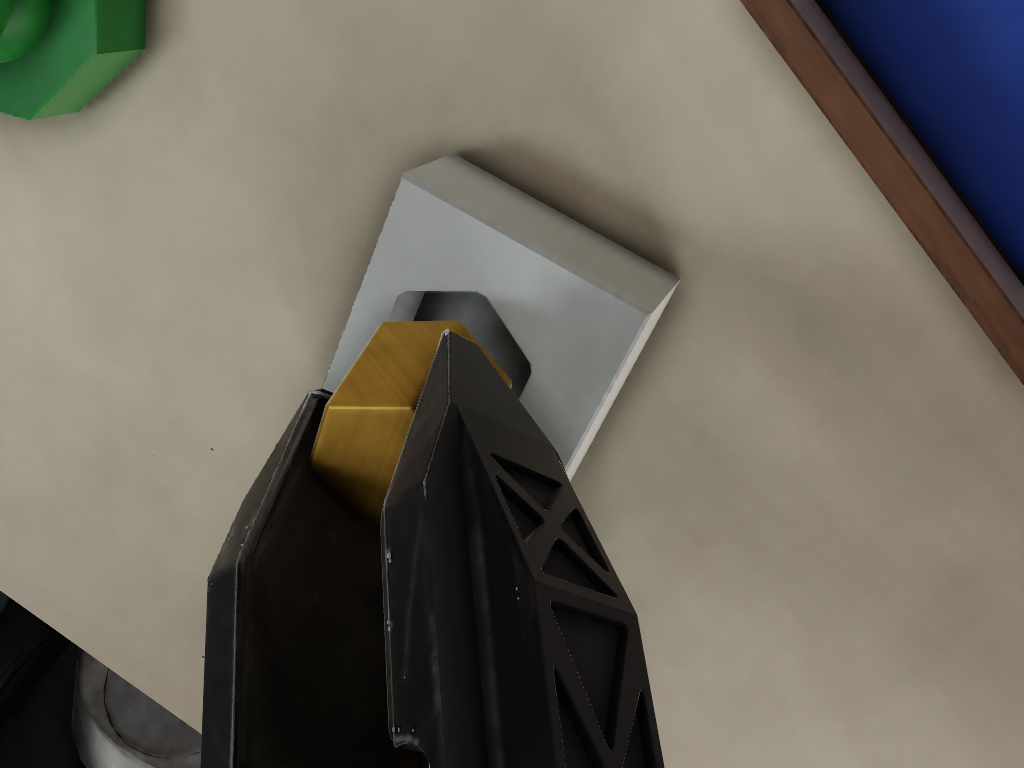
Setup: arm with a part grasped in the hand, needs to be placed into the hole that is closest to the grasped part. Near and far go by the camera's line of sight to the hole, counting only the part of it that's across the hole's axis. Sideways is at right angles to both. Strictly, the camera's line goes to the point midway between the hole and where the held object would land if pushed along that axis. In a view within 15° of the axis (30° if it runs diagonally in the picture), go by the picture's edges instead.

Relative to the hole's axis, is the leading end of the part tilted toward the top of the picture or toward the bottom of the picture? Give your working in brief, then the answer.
Leading end at (436, 379)
20 mm back along its center line: (387, 469)
If it were straight, that would be at (370, 433)
The difference has a component of 38.2 px toward the bottom of the picture
At about 8.01 px/mm, that's 38.2 / 8.01 = 4.8 mm
Its rear end leans asin(4.8 / 20) = 14° that way, so its leading end points toward the top of the picture
Answer: Up

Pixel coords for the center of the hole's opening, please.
(449, 365)

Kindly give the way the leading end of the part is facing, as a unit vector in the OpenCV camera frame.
[0.26, -0.57, 0.78]

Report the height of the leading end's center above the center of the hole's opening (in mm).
4.8 mm

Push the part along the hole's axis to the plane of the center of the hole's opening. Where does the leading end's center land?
(450, 367)
